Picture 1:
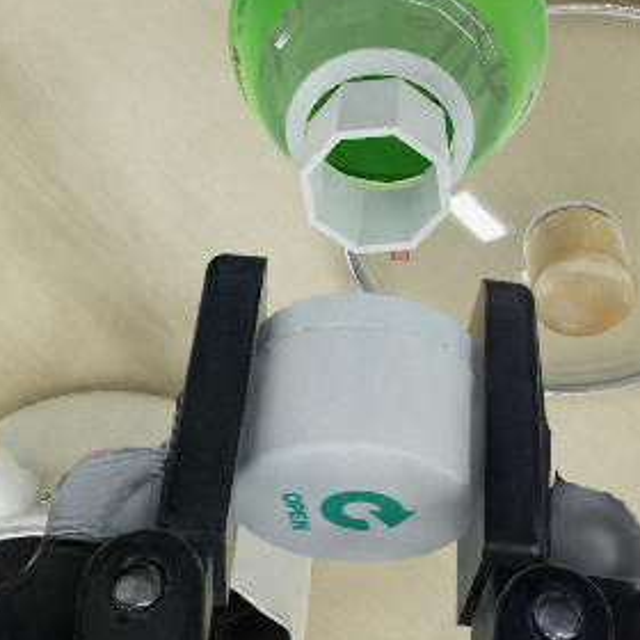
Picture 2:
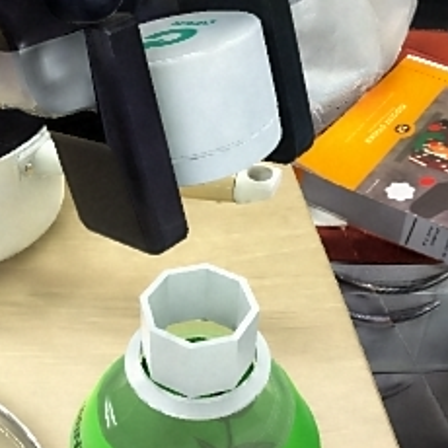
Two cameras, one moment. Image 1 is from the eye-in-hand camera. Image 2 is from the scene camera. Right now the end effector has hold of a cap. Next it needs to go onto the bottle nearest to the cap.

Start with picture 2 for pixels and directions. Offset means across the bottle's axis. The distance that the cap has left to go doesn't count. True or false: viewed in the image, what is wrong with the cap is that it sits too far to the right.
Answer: False
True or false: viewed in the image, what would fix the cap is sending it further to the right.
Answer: True
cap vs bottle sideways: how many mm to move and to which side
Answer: 1 mm, right
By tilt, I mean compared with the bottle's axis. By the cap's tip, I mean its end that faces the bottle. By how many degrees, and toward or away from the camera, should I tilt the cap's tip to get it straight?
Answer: 11 degrees, away from the camera.
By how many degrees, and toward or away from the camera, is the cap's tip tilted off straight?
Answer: 11 degrees, toward the camera.
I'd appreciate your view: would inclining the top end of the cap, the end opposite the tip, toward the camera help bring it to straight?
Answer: Yes
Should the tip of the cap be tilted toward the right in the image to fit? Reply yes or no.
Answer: no
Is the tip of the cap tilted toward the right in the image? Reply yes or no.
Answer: yes
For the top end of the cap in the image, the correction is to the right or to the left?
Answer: right
